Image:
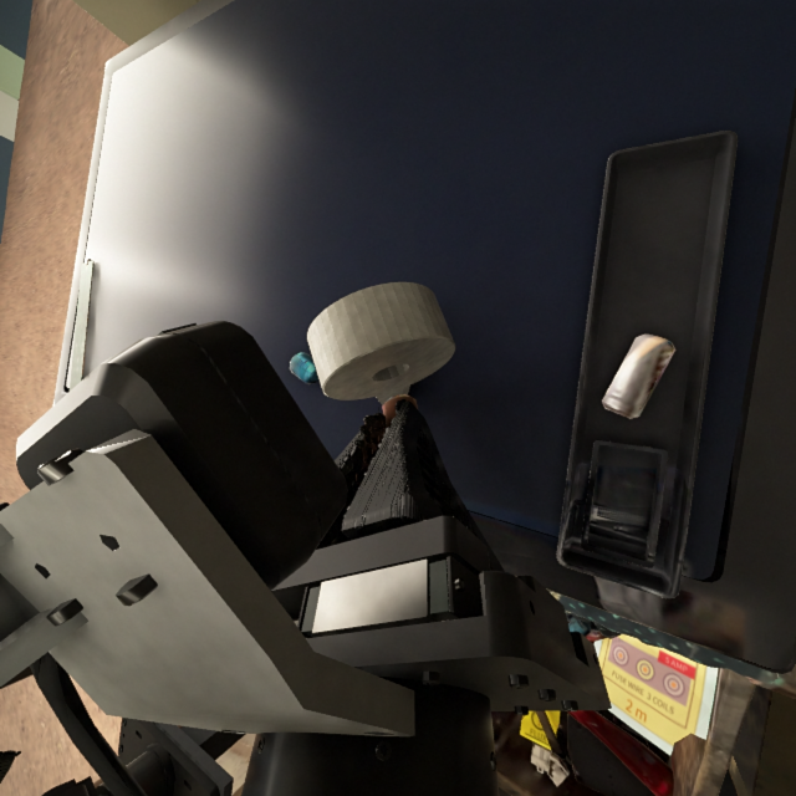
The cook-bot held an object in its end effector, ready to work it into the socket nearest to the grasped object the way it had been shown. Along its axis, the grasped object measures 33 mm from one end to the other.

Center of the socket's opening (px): x=390, y=372
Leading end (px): x=398, y=399
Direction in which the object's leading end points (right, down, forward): [-0.20, -0.90, 0.39]
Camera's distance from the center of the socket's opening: 16.6 cm
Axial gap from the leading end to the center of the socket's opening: 10.1 mm
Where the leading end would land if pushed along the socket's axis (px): x=391, y=380
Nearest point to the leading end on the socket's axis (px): x=398, y=393
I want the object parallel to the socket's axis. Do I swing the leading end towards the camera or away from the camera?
Towards
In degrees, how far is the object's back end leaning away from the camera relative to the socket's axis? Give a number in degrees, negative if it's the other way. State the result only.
-9
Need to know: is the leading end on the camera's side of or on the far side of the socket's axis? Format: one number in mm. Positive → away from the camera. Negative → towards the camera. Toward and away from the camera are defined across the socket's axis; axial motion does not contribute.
10.9
